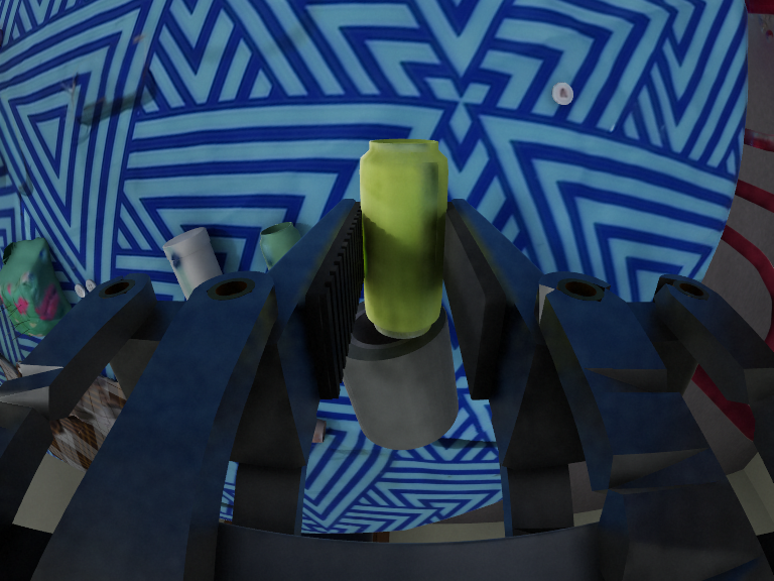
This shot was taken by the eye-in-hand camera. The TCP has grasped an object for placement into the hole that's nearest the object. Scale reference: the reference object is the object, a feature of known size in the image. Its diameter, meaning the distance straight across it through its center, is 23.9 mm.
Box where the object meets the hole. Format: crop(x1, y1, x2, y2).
crop(240, 60, 560, 380)
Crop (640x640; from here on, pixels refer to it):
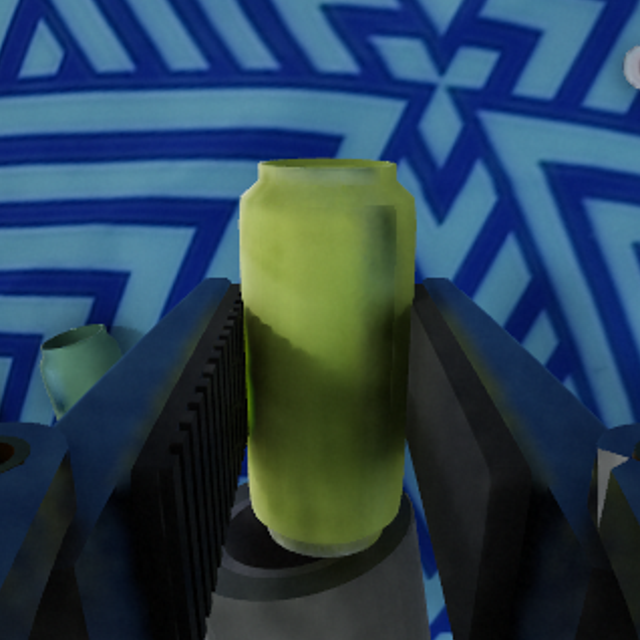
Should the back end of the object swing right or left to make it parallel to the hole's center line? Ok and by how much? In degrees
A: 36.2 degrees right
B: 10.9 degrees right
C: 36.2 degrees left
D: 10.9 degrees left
D
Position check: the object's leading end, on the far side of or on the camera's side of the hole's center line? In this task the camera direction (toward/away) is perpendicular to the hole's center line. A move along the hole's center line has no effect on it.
Camera's side
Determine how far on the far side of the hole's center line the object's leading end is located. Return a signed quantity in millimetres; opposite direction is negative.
-6.5
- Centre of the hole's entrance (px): (293, 524)
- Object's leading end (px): (325, 524)
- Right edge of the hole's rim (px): (363, 508)
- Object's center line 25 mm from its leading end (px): (326, 378)
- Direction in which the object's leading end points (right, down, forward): [0.01, 0.89, 0.47]
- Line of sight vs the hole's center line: 58.1 degrees
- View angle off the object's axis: 57.3 degrees
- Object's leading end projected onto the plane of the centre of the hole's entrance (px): (328, 538)
